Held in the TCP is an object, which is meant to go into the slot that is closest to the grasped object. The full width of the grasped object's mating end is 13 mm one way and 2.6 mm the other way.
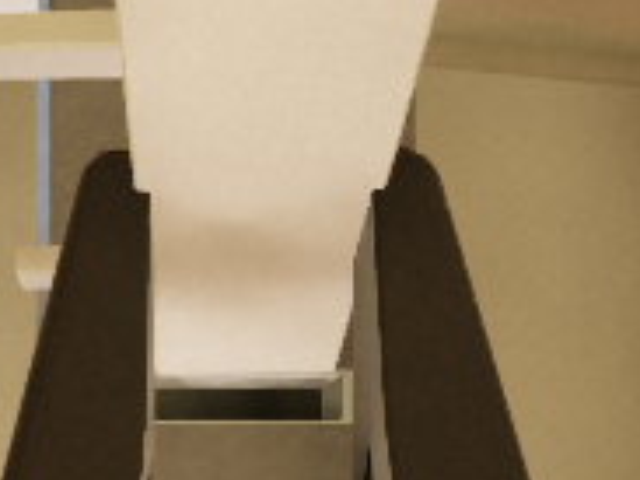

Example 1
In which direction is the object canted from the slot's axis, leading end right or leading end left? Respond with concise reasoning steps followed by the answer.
Leading end at (244, 355)
50 mm back along its center line: (250, 168)
If it were straight, that would be at (351, 249)
The difference has a component of 99.6 px left
At about 19.22 px/mm, that's 99.6 / 19.22 = 5.2 mm
Its tail end leans asin(5.2 / 50) = 6° that way, so its leading end points right
So: Right

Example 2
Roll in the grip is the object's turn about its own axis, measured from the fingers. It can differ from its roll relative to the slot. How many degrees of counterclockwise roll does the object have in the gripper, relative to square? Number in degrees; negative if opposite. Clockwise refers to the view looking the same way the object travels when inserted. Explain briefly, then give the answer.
Across its leading end, its midline runs from (153, 356) to (335, 354)
Square in the fingers, that would run from (153, 355) to (335, 355)
So it's rolled about 1° counterclockwise
So: 1

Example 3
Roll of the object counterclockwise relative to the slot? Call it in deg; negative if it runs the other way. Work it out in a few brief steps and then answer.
Across its leading end, its midline runs from (153, 356) to (335, 354)
Matched to the slot, that would run from (153, 356) to (335, 354)
So it's rolled about 0°
So: 0

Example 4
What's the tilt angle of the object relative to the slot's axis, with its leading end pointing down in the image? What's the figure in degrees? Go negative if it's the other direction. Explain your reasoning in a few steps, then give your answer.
Leading end at (244, 355)
50 mm back along its center line: (250, 168)
If it were straight, that would be at (351, 249)
The difference has a component of 80.4 px up in the image
At about 19.14 px/mm, that's 80.4 / 19.14 = 4.2 mm
Its tail end leans asin(4.2 / 50) = 5° that way, so its leading end points down in the image
So: 5

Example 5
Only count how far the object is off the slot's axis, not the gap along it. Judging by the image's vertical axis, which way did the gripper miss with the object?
Up

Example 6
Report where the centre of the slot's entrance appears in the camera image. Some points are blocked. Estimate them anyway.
(247, 396)

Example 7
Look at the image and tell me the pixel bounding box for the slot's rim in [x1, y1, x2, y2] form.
[150, 373, 343, 420]

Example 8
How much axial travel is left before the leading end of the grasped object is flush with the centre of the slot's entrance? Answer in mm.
Can't tell exactly from nearly end-on: about 0 to 17 mm. A look from the side would help.

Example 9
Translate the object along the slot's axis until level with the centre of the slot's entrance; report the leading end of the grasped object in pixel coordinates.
(242, 357)
